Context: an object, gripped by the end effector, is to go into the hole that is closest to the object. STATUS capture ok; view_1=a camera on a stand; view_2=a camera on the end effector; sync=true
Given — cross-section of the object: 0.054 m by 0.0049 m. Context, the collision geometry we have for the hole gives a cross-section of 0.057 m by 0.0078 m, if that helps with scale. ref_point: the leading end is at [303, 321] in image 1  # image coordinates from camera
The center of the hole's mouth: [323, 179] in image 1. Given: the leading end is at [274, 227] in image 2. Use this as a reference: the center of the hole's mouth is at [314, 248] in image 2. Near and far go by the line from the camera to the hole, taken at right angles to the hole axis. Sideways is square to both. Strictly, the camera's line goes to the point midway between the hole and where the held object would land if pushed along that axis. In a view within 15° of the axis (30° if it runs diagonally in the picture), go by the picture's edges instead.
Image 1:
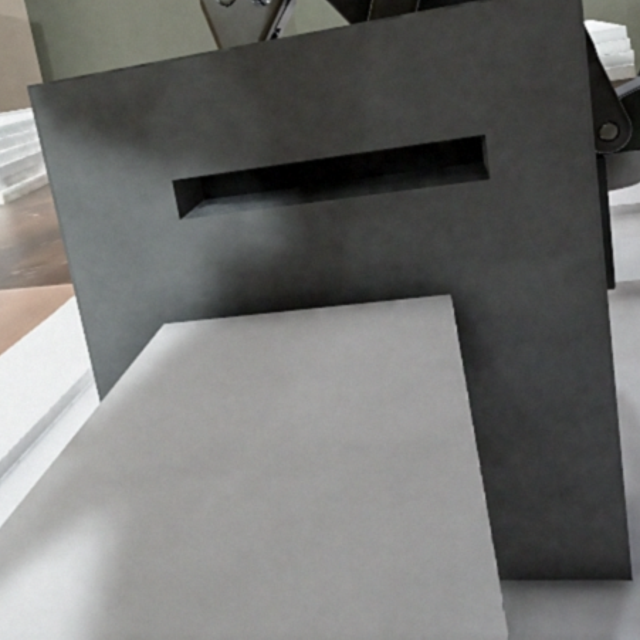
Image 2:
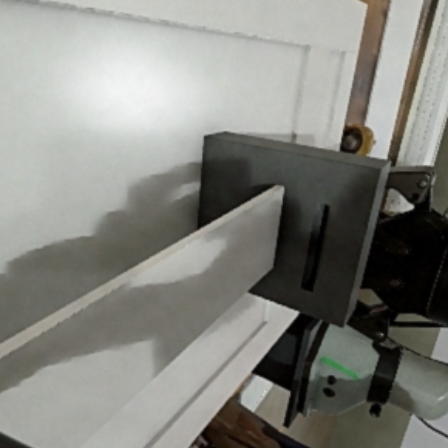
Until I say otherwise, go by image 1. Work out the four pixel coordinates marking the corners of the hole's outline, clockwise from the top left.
[171, 180], [485, 134], [490, 179], [179, 220]

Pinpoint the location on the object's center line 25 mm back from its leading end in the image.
[284, 376]

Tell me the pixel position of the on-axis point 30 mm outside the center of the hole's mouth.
[298, 218]

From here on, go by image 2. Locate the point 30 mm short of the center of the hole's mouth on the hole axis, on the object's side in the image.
[296, 266]

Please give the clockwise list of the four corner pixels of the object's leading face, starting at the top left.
[276, 184], [284, 186], [272, 267], [265, 265]

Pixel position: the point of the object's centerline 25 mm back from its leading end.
[256, 241]

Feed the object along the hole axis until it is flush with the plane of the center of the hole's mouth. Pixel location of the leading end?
[276, 226]

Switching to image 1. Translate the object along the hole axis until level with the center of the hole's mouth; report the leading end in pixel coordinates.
[305, 315]

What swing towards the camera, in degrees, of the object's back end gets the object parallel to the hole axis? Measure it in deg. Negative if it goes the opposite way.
-1

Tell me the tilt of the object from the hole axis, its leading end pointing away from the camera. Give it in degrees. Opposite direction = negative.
1

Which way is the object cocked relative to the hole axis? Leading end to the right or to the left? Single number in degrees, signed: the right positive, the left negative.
-1

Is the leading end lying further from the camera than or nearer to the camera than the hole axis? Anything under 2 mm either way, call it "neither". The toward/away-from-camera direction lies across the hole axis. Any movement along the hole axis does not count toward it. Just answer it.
further

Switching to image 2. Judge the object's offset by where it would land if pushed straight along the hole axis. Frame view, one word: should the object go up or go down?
down
